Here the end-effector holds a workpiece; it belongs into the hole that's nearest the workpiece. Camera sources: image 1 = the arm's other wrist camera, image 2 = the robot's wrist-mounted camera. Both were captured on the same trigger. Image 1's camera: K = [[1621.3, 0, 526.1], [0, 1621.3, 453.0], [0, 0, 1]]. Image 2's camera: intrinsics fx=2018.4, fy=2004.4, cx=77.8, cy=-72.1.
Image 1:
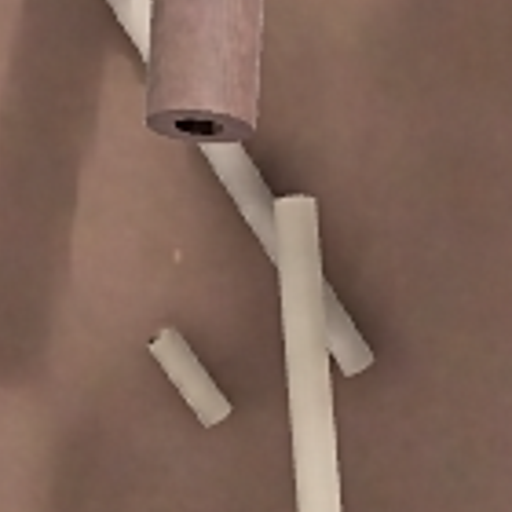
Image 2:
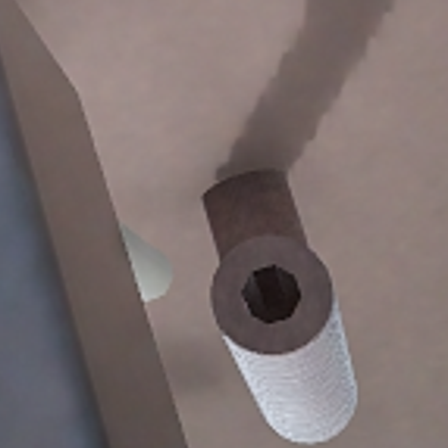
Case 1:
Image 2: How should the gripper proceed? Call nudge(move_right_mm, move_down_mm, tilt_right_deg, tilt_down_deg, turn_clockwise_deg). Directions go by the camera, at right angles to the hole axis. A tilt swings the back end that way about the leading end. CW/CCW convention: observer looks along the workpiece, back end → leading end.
nudge(10.2, 0.7, 7, -2, 0)
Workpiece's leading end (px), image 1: (294, 201)
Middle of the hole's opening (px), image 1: (200, 127)
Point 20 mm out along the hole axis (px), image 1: (188, 321)
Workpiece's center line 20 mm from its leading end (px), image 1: (310, 392)
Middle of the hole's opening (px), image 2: (271, 294)
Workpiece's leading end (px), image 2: (148, 275)
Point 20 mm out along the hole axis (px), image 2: (252, 242)
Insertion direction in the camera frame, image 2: [0.16, 0.38, 0.91]
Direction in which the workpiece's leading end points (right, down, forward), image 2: [0.28, 0.33, 0.90]
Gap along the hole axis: 6 mm
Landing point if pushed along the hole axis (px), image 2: (157, 290)
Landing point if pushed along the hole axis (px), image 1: (297, 143)
